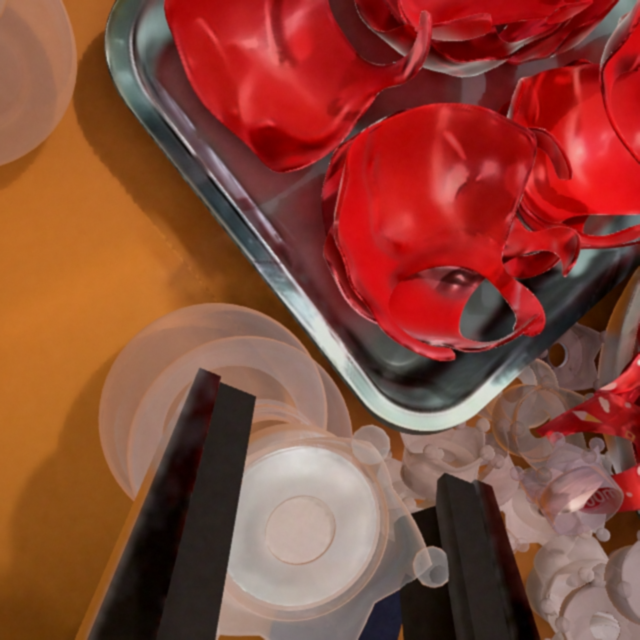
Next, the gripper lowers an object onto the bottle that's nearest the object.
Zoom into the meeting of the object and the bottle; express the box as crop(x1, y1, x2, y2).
crop(160, 320, 480, 640)
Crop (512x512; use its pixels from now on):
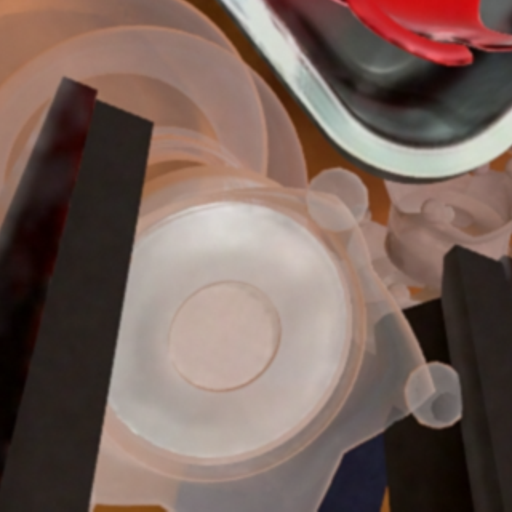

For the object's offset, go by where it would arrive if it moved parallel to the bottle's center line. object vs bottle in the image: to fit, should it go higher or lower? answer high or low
low

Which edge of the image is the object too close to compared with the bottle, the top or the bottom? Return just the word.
top

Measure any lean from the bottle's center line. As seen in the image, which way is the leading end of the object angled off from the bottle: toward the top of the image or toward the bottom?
top

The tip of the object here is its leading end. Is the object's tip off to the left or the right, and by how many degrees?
The right, 5°

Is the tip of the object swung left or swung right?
It's swung right.

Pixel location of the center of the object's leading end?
[206, 295]

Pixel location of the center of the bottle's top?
[172, 252]

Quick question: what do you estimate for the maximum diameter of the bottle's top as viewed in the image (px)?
216 px

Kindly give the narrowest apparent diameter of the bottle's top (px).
197 px

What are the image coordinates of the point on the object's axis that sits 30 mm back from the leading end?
[249, 391]

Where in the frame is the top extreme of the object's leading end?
[207, 164]

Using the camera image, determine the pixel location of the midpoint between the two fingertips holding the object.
[273, 222]

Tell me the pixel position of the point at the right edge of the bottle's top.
[272, 243]

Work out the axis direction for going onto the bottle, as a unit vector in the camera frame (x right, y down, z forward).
[-0.30, -0.01, 0.95]

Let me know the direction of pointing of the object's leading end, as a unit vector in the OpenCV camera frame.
[-0.22, -0.06, 0.97]

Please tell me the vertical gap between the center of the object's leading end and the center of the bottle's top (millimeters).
28.6 mm

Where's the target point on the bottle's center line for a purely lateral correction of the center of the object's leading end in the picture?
[214, 305]

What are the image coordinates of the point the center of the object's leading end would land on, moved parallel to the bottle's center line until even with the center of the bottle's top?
[165, 244]

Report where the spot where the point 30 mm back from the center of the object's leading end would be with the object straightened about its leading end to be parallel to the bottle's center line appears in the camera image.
[271, 376]

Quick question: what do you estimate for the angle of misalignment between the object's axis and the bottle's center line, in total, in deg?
6°
